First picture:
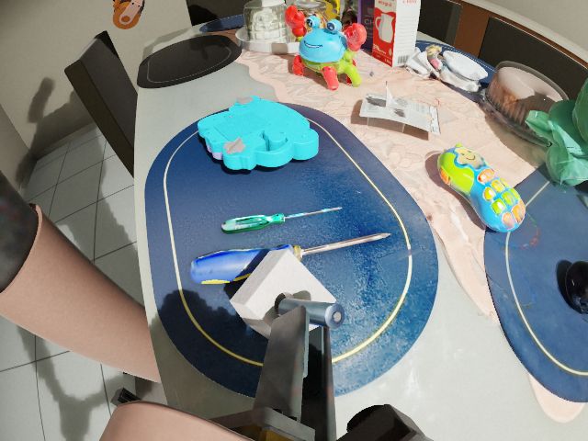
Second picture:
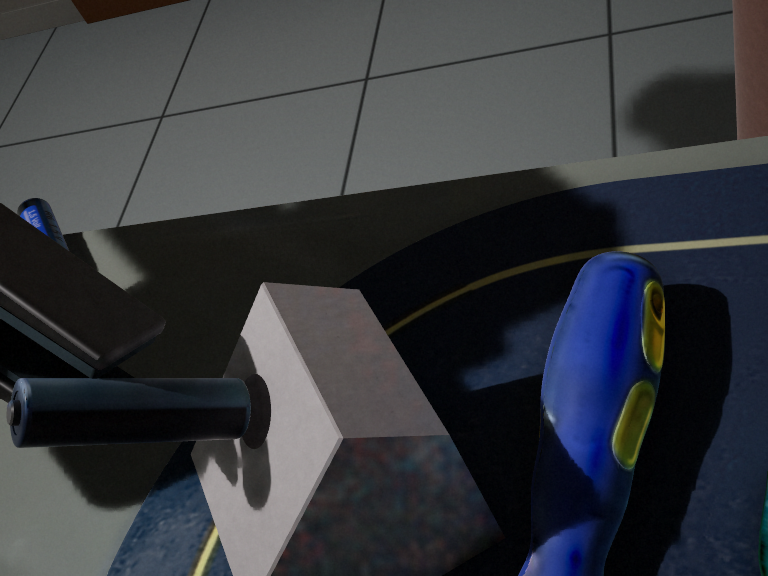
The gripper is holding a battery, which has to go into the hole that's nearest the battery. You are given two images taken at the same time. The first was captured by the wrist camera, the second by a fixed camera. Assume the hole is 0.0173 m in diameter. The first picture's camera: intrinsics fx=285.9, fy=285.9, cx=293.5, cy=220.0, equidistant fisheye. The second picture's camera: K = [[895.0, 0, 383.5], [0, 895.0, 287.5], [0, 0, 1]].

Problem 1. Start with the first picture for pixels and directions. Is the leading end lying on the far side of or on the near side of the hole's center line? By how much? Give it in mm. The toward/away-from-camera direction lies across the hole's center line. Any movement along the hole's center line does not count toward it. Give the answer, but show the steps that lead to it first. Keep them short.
The first picture: leading end at (286, 308), hole at (285, 304)
The second picture: leading end at (239, 408), hole at (253, 411)
Let g be the gap along the axis, d the offset away from the first picture's camera, and s the offset downward in the first picture
s ≈ 2.2 mm
In the first picture it looks 1.4 mm out along the axis: 0.53 g + 0.85 d - 0.01 s = 1.4
In the second picture it looks 3.4 mm out along the axis: 0.9 g + 0.13 d + 0.42 s = 3.4
Solving: g = 2.8 mm, d = 0.0 mm
=> 0.0 mm
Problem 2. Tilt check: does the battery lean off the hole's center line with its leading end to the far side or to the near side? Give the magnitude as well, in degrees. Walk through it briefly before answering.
If it were straight, the battery would be seen about 32° from end-on
It's seen about 33° from end-on
Its tail end leans 33 - 32 = 1° to the far side, so its leading end points to the near side
=> Near side, 1°
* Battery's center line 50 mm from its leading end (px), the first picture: (337, 316)
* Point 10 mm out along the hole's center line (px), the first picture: (293, 306)
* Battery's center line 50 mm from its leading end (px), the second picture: (11, 412)
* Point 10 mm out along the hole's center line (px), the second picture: (213, 411)
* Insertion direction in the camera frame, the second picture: [0.83, 0.07, 0.56]
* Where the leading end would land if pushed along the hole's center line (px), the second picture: (250, 408)
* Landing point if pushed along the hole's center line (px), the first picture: (284, 307)
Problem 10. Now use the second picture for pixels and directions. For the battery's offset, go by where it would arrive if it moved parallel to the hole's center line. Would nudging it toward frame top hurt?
Yes
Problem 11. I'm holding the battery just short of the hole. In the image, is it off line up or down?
up
